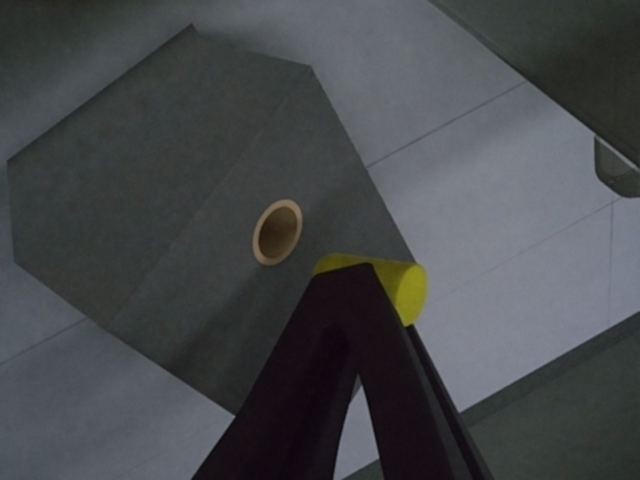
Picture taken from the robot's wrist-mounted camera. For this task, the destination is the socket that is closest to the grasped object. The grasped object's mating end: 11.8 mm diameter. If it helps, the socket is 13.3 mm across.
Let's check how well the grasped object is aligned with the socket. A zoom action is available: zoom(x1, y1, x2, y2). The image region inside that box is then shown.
zoom(150, 130, 450, 430)
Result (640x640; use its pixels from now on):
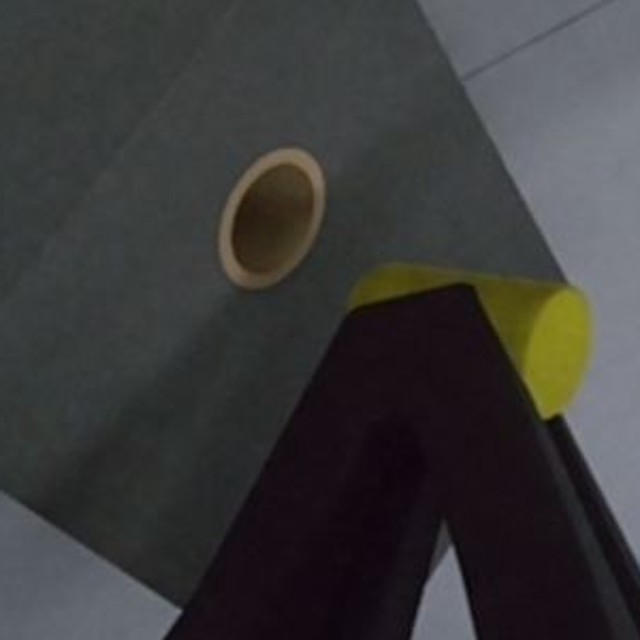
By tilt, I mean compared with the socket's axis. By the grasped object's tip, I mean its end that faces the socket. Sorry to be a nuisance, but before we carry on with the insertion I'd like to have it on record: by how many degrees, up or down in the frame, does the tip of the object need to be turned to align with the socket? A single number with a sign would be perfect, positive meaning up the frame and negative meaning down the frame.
+9.8°
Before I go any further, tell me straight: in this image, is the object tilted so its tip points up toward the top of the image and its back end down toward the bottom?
No
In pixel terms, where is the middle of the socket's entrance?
[273, 219]
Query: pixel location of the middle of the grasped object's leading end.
[357, 304]
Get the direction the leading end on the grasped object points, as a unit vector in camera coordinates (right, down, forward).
[-0.79, -0.16, 0.58]
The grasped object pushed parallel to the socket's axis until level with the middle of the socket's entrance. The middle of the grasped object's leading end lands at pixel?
[258, 256]
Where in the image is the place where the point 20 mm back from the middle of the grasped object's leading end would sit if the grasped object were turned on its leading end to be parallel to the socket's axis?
[508, 377]
